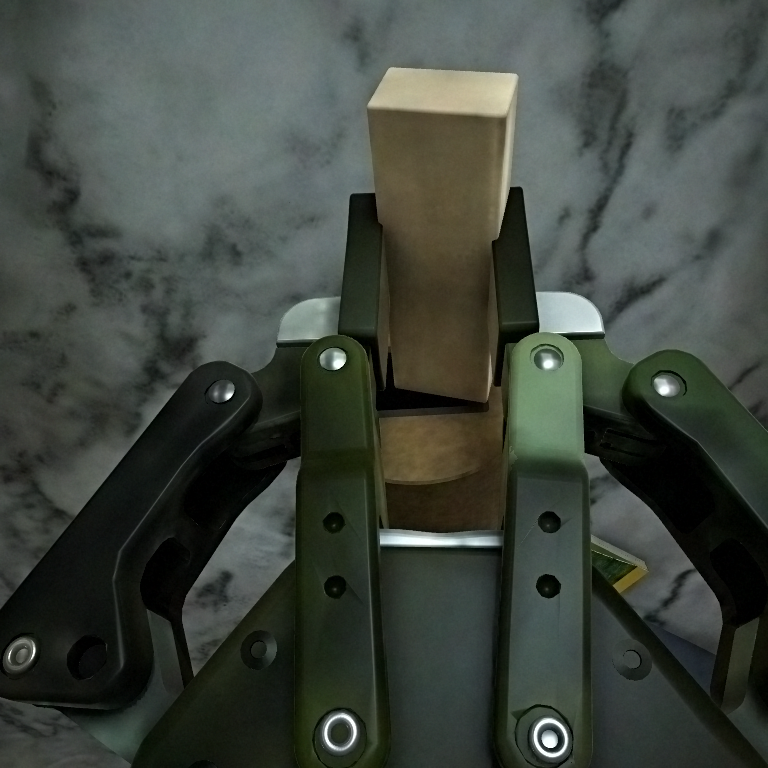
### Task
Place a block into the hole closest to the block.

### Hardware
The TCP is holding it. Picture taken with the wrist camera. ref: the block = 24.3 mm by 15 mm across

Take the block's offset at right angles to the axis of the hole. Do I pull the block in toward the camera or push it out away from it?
Push it out away from the camera, 1.7 mm.

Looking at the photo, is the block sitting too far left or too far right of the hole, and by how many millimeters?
Too far right, 7.9 mm

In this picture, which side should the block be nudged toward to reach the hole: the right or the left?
It should be nudged toward the left.

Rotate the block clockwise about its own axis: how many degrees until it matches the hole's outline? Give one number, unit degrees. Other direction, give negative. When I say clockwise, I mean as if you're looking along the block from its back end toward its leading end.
-16

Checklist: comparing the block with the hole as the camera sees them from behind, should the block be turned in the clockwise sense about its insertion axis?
No

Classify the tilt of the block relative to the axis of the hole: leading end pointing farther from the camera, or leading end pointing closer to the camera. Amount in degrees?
0°

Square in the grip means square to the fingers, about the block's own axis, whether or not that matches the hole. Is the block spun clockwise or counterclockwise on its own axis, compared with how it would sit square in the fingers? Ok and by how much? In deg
clockwise, 13°
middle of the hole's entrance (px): (416, 378)
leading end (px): (445, 375)
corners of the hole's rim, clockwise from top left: (361, 354), (468, 347), (475, 405), (360, 411)
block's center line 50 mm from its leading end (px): (444, 216)
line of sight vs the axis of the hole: 41°
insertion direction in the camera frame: [0.08, 0.65, 0.76]
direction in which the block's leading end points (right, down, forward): [0.08, 0.64, 0.76]
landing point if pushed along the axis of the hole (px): (446, 382)
